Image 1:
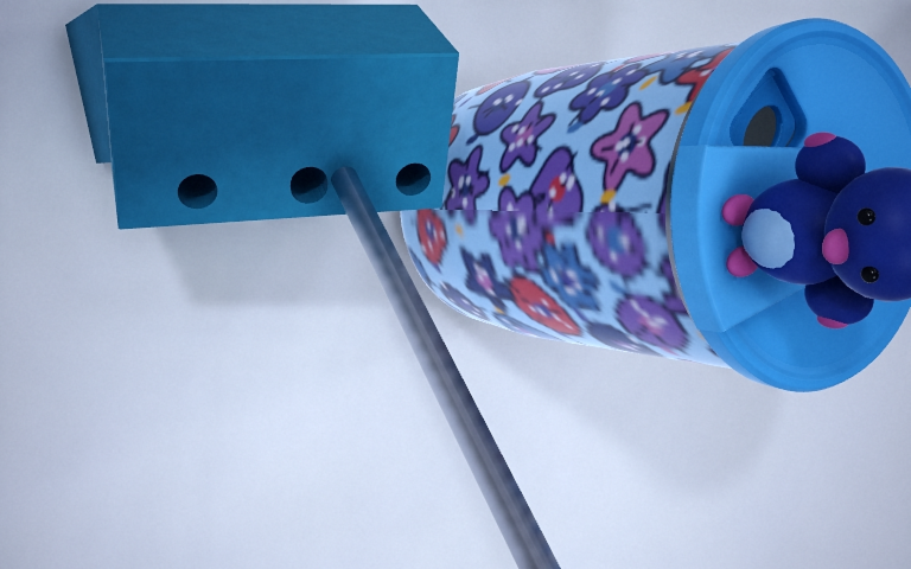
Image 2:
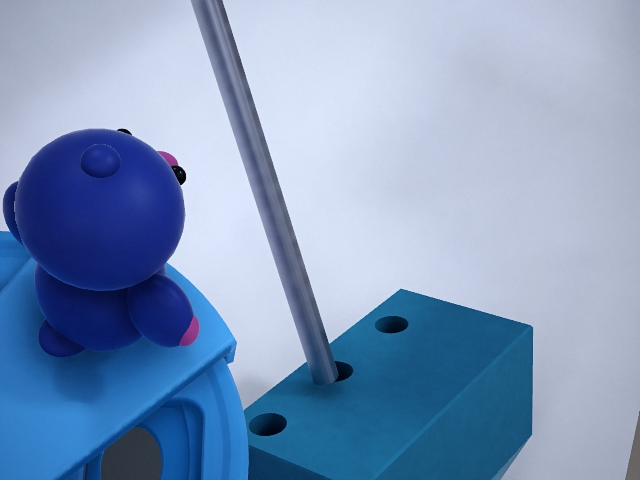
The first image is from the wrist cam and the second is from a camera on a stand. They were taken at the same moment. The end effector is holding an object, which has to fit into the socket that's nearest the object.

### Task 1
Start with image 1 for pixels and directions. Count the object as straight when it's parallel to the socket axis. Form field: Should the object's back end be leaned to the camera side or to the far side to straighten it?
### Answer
The back end should be leaned 8.9° to the camera side.
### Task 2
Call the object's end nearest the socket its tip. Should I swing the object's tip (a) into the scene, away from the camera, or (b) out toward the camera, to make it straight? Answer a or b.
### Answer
a
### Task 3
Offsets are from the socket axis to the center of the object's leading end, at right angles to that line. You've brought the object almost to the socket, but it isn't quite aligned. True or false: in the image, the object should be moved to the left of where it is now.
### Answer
True
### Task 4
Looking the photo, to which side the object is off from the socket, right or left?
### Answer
Right
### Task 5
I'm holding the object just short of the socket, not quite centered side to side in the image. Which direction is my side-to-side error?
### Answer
Rightward.
